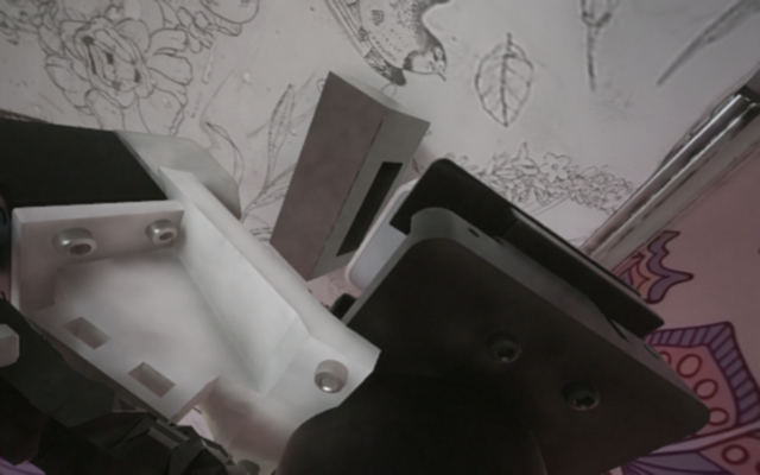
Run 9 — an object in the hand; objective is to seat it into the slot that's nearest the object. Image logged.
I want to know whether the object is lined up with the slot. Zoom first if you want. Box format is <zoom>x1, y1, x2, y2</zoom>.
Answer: <zoom>240, 90, 490, 340</zoom>
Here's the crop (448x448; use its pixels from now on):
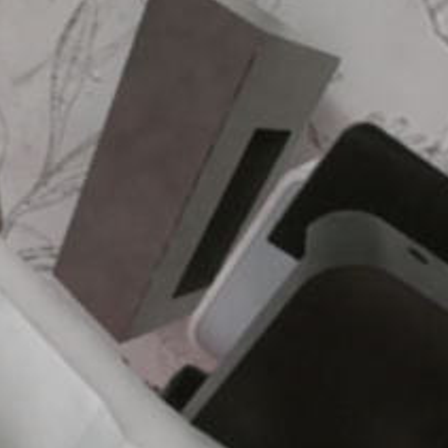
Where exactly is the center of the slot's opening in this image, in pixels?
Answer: (229,218)
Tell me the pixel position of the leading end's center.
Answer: (244,245)
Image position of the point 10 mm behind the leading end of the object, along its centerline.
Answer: (271,266)
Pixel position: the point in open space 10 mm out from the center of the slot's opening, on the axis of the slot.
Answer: (250,235)
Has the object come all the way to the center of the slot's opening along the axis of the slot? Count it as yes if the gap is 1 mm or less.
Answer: No
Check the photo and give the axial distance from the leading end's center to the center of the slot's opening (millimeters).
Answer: 18.0 mm
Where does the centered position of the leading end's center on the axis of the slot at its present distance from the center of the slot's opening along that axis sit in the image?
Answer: (268,250)
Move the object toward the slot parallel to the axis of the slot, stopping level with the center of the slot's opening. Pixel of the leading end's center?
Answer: (202,210)
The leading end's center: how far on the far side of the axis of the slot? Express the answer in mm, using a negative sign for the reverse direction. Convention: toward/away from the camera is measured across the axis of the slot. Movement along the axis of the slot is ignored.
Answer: -18.6
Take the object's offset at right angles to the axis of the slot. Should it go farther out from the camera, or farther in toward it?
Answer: Farther out from the camera, 18.6 mm.
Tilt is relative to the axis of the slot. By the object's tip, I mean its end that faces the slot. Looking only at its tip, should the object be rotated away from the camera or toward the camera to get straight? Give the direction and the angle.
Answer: Away from the camera, 13.1°
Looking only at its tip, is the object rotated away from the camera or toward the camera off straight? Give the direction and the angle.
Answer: Toward the camera, 13.1°
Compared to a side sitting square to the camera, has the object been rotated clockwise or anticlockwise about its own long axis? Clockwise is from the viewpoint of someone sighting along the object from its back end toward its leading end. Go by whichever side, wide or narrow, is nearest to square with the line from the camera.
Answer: Anticlockwise
